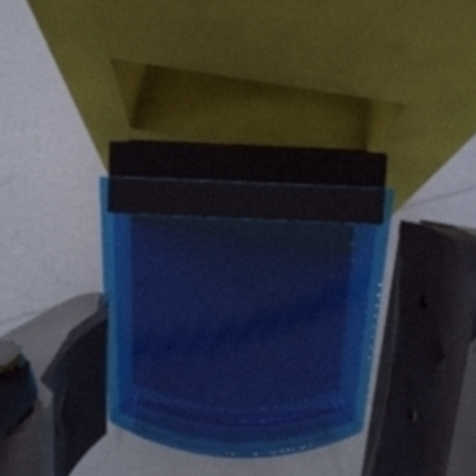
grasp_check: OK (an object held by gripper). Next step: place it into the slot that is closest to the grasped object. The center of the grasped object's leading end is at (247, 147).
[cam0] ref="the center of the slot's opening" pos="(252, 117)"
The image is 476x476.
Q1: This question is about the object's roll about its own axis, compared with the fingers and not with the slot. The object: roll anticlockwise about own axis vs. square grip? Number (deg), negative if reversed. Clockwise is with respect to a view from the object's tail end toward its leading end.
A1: 0
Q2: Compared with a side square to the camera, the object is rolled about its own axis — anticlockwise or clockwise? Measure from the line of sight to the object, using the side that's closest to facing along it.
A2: Clockwise
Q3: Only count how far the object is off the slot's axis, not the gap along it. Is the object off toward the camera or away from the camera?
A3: toward the camera
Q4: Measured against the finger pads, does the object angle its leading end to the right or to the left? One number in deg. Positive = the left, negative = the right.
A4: 1
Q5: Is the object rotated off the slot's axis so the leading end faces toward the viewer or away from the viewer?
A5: Toward
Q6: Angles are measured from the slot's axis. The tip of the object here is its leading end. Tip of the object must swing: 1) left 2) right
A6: 2
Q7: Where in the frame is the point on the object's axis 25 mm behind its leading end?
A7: (241, 282)
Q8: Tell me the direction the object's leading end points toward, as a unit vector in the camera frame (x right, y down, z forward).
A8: [0.04, -1.00, -0.08]
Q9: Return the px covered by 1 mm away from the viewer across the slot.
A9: 2.7
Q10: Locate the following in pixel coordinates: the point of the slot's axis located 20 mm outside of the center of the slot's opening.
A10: (237, 213)
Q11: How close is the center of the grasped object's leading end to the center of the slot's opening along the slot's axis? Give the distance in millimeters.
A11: 8.3 mm
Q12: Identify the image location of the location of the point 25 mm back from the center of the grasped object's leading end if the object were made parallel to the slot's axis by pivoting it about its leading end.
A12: (226, 279)
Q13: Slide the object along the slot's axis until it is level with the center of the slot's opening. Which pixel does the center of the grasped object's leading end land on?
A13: (253, 108)
